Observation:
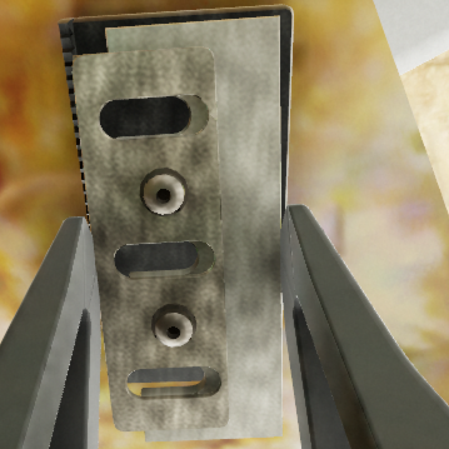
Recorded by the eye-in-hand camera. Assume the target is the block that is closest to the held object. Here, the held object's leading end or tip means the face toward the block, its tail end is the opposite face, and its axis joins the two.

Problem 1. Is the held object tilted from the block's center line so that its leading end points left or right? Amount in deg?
Left, 0.1°
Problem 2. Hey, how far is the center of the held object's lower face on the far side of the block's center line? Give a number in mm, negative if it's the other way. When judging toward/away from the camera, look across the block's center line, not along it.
-2.1
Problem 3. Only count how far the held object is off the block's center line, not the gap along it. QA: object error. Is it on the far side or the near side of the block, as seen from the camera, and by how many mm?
Near side, 2.1 mm
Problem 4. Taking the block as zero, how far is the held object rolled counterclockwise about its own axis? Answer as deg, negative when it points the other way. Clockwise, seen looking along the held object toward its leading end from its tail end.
-0.8
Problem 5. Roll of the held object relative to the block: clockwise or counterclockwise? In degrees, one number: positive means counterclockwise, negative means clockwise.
-0.8
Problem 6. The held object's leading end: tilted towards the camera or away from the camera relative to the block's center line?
Away
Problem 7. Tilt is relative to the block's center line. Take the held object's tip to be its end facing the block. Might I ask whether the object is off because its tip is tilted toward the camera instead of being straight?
No
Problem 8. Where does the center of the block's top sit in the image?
(188, 229)
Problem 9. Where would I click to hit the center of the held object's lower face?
(188, 251)
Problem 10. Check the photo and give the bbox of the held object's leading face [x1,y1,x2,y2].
[72, 17, 281, 435]
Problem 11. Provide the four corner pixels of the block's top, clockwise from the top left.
(53, 24), (291, 3), (286, 377), (116, 385)
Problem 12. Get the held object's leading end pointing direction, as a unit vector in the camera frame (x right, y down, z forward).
[0.02, -0.28, 0.96]
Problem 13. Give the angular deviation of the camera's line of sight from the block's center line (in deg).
26.4°
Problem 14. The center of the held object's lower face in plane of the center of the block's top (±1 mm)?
No
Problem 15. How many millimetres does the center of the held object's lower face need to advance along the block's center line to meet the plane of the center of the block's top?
13.8 mm
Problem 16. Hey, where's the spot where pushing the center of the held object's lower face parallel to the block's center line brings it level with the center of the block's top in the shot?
(188, 220)
